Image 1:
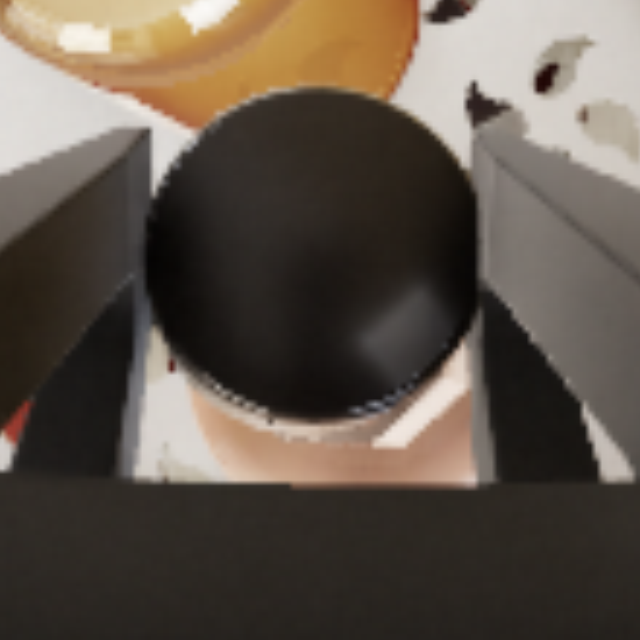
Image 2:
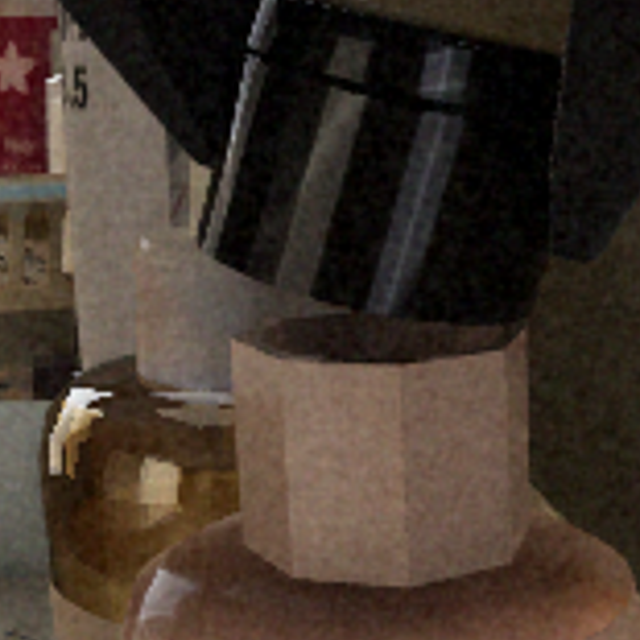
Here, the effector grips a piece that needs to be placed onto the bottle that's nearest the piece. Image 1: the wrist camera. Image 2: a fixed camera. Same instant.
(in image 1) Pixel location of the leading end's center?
(303, 284)
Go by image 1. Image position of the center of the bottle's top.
(331, 329)
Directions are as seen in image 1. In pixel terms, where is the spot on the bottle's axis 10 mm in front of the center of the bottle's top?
(306, 320)
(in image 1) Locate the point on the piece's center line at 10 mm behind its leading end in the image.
(303, 270)
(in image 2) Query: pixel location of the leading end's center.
(367, 270)
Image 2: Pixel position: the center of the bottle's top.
(379, 331)
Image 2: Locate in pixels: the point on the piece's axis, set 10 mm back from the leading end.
(394, 141)
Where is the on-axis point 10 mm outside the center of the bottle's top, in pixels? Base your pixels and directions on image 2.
(376, 196)
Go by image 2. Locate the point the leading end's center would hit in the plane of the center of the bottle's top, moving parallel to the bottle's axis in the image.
(369, 320)
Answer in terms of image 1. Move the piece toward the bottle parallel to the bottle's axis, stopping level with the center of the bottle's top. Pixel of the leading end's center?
(313, 288)
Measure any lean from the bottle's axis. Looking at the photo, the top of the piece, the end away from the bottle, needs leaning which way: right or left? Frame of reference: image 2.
left
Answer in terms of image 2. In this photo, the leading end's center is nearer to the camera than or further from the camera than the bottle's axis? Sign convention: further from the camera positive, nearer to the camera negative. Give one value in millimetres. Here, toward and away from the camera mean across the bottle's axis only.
4.0
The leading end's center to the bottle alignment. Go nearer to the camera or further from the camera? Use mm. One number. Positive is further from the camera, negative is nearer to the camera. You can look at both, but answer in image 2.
-4.0
